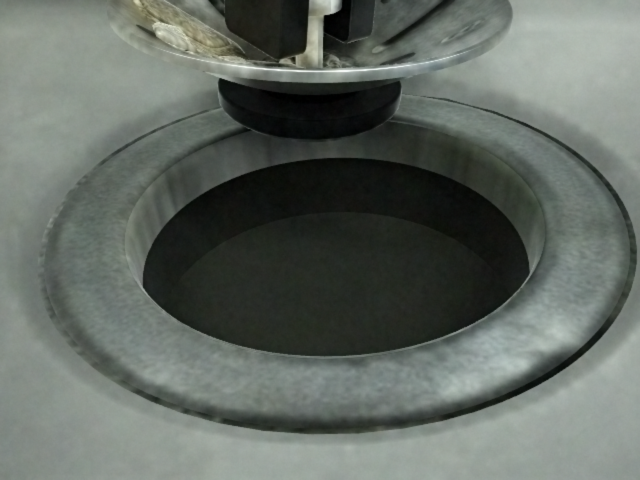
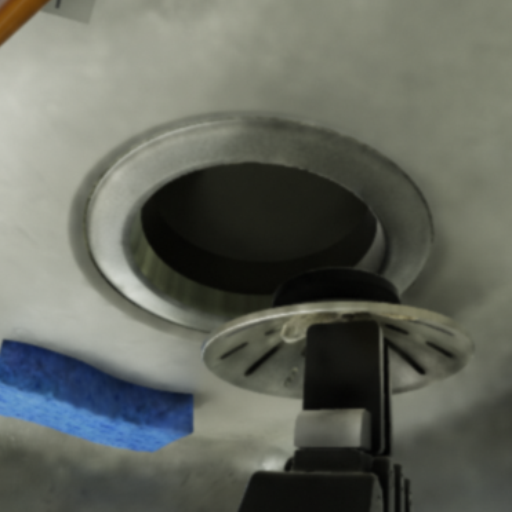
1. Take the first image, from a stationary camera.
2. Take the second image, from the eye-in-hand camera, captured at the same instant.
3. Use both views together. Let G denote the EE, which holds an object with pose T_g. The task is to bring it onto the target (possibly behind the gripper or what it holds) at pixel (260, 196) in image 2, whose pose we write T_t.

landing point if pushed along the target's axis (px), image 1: (317, 245)
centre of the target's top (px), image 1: (336, 310)
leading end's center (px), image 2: (336, 293)

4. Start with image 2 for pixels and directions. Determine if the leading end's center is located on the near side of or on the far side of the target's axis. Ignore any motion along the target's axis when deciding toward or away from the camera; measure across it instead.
far side

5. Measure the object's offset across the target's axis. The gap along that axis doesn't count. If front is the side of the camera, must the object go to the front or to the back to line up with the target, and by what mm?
To the front, 4.8 mm.
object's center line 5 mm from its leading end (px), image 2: (336, 306)
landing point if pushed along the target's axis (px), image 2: (329, 204)
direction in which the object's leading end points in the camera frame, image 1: [-0.02, 0.80, 0.60]
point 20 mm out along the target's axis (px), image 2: (258, 238)
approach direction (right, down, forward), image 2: [-0.08, -0.84, 0.53]
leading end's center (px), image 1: (309, 107)
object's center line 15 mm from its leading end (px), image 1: (310, 45)

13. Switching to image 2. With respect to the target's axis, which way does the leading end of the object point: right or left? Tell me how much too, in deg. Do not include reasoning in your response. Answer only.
2.3° right

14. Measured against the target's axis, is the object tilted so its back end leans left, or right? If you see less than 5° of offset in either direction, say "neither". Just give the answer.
neither
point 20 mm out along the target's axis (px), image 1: (333, 242)

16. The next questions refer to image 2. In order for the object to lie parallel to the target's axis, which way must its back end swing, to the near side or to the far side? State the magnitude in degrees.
3.0° to the near side

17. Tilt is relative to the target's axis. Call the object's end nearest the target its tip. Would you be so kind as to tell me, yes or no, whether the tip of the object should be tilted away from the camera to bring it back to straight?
Yes

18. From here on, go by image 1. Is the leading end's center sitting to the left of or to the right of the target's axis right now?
left

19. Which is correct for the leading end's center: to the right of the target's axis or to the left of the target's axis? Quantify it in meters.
0.0040 m left
